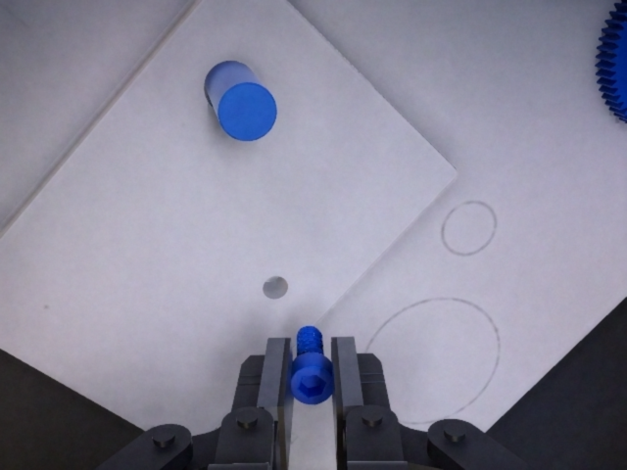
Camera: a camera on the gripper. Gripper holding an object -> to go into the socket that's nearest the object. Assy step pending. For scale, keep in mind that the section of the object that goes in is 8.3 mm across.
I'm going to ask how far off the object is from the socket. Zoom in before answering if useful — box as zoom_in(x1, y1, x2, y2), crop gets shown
zoom_in(240, 230, 390, 380)
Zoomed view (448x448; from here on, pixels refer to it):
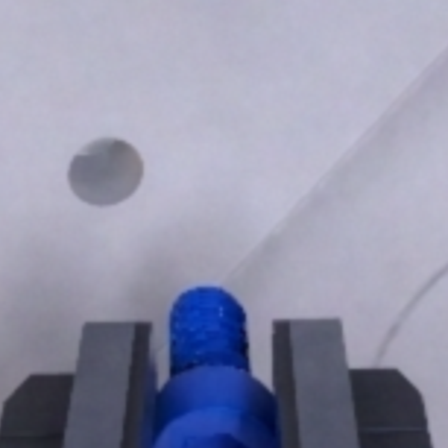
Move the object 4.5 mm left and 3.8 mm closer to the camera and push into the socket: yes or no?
No. Swing the object's back end 9 deg right and 6 deg farther from the camera, pivoting on its leading end. Then make that move, and slide it straight in.
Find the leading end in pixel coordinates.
[207, 319]
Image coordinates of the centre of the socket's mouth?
[106, 173]
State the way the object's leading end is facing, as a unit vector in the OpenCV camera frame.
[-0.04, -0.35, 0.94]
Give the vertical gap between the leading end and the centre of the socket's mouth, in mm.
31.9 mm
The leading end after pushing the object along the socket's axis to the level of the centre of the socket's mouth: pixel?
[151, 184]
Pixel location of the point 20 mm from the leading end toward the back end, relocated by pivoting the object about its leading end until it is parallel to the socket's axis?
[250, 423]
